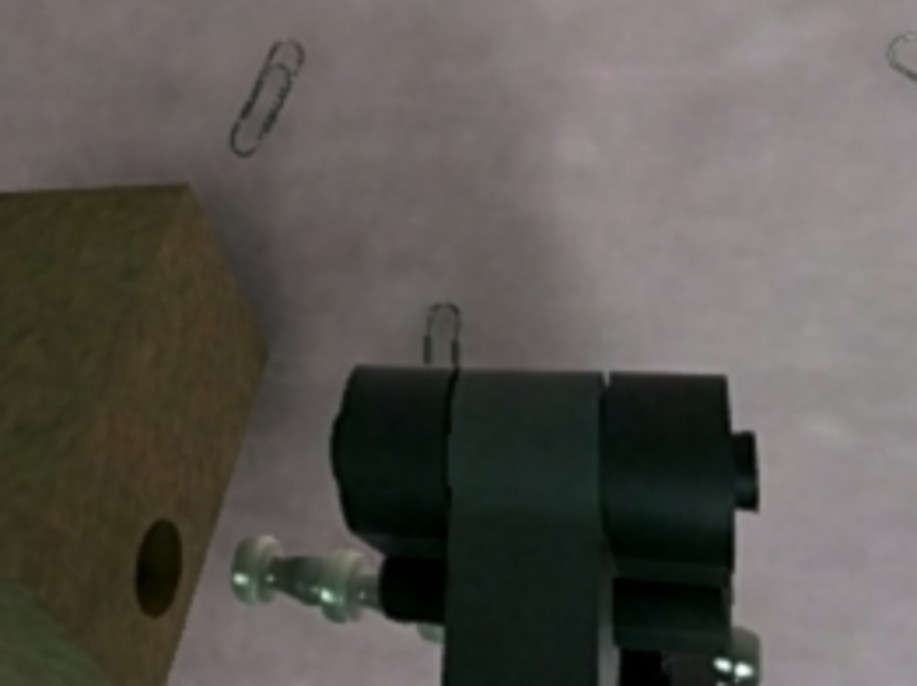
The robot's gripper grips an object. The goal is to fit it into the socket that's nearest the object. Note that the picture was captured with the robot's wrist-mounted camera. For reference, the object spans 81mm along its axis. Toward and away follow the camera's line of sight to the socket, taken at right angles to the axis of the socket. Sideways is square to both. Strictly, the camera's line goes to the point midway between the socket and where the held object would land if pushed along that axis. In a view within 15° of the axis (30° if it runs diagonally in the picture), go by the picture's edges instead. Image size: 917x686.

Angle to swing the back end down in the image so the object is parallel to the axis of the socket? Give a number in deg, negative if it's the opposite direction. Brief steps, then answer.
Leading end at (245, 567)
50 mm back along its center line: (533, 620)
If it were straight, that would be at (539, 602)
The difference has a component of 18.3 px down in the image
At about 6.96 px/mm, that's 18.3 / 6.96 = 2.6 mm
Its back end leans asin(2.6 / 50) = 3° that way, so its leading end points up in the image
=> -3
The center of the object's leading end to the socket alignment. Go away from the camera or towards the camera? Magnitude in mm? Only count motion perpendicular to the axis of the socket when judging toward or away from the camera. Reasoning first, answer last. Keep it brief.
Leading end at (245, 567), socket at (159, 567)
Gap along the axis ≈ 15.7 mm
Pushed straight in, it lands at (165, 558)
Its miss has a component of 4.8 px away from the camera
Scale that way ≈ 2.58 px/mm
Offset = 4.8 / 2.58 = 1.9 mm
=> towards, 1.9 mm
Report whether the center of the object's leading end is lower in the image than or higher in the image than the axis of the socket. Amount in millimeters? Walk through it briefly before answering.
Leading end at (245, 567), socket at (159, 567)
Gap along the axis ≈ 15.7 mm
Pushed straight in, it lands at (165, 558)
Its miss has a component of 10.2 px up in the image
Scale that way ≈ 5.89 px/mm
Offset = 10.2 / 5.89 = 1.7 mm
=> higher, 1.7 mm
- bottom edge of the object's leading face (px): (239, 602)
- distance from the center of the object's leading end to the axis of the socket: 2.5 mm
